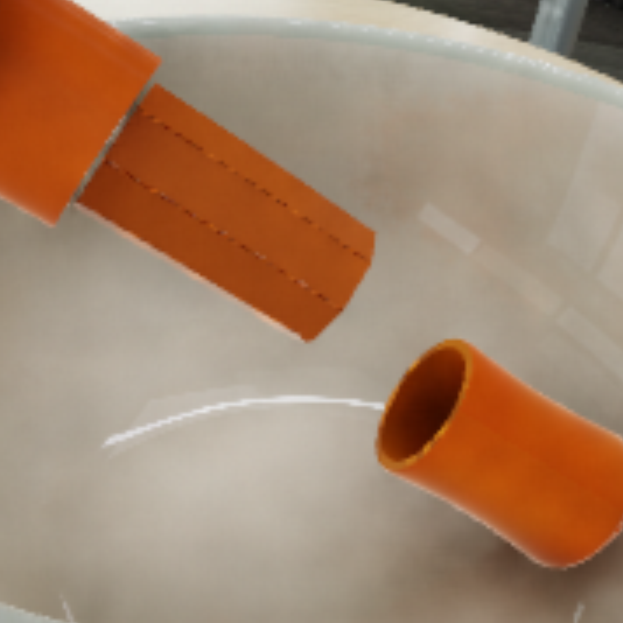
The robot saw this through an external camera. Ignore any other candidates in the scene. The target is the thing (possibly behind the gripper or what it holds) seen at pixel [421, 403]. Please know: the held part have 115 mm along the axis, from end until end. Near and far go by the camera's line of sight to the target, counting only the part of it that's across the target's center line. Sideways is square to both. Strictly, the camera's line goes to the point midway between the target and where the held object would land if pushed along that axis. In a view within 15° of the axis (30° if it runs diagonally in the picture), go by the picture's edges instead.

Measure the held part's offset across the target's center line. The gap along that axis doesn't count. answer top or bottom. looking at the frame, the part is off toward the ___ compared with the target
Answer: top
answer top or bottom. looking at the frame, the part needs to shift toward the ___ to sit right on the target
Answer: bottom
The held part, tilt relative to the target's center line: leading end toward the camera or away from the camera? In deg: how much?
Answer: 0°
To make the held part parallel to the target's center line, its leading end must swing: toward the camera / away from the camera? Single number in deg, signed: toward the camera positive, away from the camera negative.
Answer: 0
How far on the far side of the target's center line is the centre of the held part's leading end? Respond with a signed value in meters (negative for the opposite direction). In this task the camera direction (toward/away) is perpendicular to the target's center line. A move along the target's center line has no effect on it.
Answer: -0.0054
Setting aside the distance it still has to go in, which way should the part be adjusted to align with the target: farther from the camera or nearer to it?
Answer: Farther
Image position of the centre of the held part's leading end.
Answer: (334, 286)
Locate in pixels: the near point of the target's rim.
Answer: (446, 421)
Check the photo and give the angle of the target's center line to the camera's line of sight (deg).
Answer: 64°
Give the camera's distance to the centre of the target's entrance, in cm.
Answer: 10.0 cm
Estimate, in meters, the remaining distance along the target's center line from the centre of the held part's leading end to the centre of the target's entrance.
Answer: 0.0181 m
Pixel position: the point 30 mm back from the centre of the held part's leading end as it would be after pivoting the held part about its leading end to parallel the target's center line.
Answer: (79, 127)
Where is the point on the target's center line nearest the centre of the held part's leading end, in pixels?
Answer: (292, 324)
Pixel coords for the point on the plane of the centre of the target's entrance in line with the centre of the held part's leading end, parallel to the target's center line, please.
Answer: (466, 372)
